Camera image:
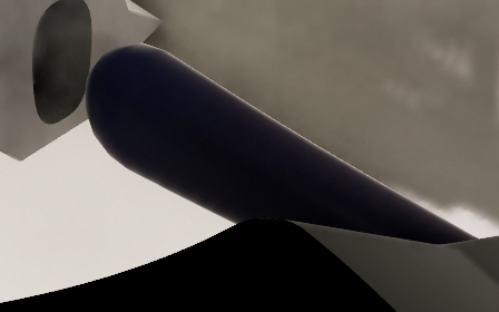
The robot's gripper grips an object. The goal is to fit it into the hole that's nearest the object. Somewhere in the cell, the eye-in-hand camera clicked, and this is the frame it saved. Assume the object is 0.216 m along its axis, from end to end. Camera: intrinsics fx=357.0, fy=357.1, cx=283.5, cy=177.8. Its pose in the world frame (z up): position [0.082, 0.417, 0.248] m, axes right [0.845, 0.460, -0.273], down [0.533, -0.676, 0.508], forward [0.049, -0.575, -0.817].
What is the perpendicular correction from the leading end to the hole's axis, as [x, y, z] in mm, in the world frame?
[0.0, 0.4, 0.1]

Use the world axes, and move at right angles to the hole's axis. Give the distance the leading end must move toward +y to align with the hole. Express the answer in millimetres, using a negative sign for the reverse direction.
0.4

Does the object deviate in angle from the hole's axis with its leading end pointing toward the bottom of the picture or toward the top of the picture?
Down

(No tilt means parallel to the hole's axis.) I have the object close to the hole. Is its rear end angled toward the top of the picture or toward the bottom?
Top

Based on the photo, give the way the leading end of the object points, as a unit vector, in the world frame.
[-0.99, -0.10, -0.02]

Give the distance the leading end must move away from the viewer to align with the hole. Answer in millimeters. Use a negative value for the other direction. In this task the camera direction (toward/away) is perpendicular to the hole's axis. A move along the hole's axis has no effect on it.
-0.3

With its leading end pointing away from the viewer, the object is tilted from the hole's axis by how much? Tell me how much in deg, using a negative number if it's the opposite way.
5

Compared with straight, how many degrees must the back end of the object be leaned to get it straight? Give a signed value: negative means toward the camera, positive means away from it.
+5°
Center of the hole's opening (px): (64, 67)
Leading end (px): (97, 89)
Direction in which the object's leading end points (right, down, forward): [-0.88, -0.47, 0.03]
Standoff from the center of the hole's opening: 7.1 mm
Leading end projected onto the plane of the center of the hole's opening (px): (64, 68)
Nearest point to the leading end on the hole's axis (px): (97, 87)
